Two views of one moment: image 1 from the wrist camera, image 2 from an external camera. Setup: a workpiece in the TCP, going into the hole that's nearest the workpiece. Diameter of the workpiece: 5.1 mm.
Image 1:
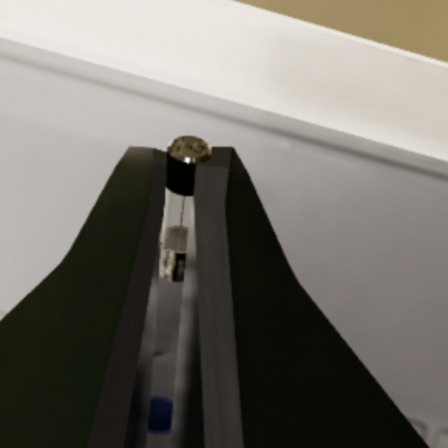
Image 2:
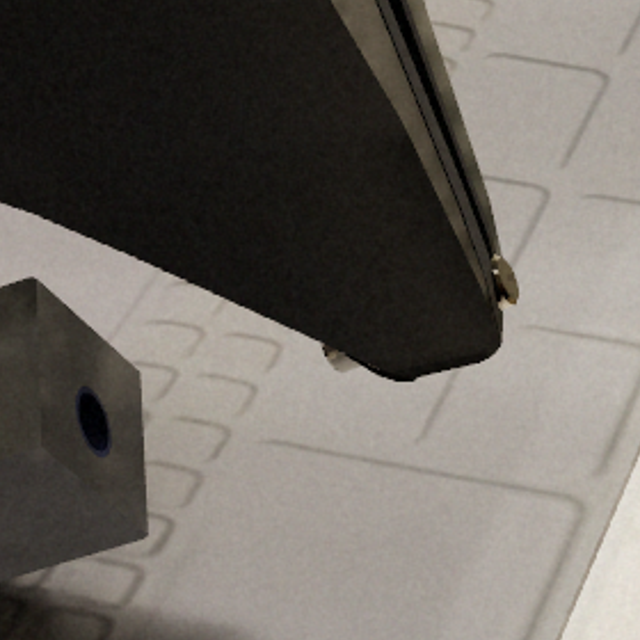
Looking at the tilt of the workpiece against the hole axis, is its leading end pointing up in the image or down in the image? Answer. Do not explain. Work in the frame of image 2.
Down
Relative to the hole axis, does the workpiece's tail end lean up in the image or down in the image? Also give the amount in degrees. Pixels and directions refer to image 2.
Up, 4 degrees
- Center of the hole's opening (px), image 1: [157, 415]
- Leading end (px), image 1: [175, 270]
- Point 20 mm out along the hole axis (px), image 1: [169, 307]
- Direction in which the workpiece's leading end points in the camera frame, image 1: [-0.07, 0.78, 0.62]
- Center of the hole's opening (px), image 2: [93, 421]
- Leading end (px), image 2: [331, 349]
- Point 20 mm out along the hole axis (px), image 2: [274, 366]
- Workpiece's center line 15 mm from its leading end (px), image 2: [467, 295]
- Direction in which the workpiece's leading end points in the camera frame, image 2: [-0.88, 0.36, 0.32]
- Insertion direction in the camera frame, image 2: [-0.91, 0.29, 0.28]
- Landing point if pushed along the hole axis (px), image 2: [93, 423]
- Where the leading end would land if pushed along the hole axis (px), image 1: [159, 415]
